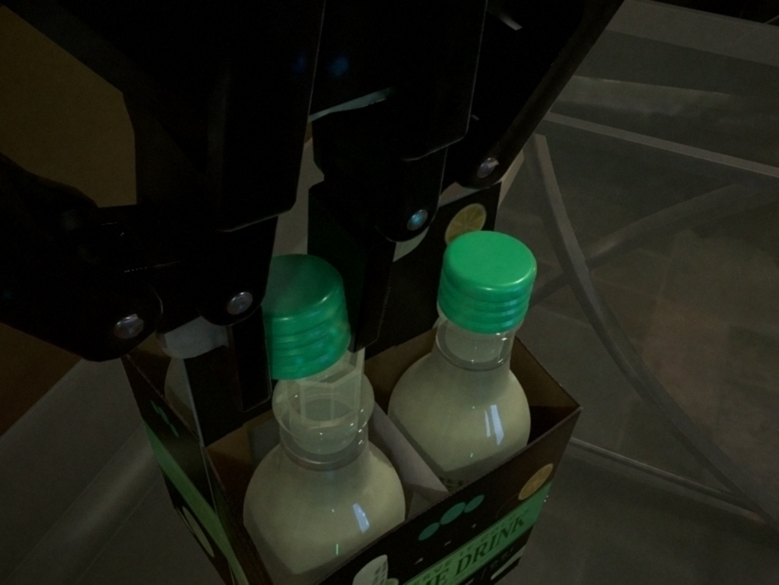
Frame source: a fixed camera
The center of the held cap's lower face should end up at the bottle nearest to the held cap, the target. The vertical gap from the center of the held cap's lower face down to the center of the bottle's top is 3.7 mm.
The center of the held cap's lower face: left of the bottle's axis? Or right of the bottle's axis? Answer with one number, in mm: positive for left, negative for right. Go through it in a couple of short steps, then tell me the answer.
Bottom at (295, 344), bottle at (322, 355)
Gap along the axis ≈ 3.7 mm
Pushed straight on, it lands at (296, 355)
Its miss has a component of 26.4 px left
Scale that way ≈ 4.3 px/mm
Offset = 26.4 / 4.3 = 6.1 mm
Final answer: 6.1
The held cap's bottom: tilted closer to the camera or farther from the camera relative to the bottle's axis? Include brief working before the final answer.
Bottom at (295, 344)
10 mm back along its center line: (288, 309)
If it were straight, that would be at (294, 313)
The difference has a component of 4.9 px farther from the camera
At about 3.19 px/mm, that's 4.9 / 3.19 = 1.5 mm
Its back end leans asin(1.5 / 10) = 9° that way, so its bottom points closer to the camera
Final answer: Closer
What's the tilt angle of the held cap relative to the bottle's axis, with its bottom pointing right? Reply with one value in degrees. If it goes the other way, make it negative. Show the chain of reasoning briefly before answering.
Bottom at (295, 344)
10 mm back along its center line: (288, 309)
If it were straight, that would be at (294, 313)
The difference has a component of 5.4 px left
At about 4.57 px/mm, that's 5.4 / 4.57 = 1.2 mm
Its back end leans asin(1.2 / 10) = 7° that way, so its bottom points right
Final answer: 7
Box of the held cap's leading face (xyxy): [240, 311, 351, 382]
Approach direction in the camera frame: [-0.06, 0.73, 0.68]
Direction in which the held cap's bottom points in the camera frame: [0.08, 0.82, 0.57]
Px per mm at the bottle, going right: 4.3
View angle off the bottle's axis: 42 degrees
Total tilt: 11 degrees
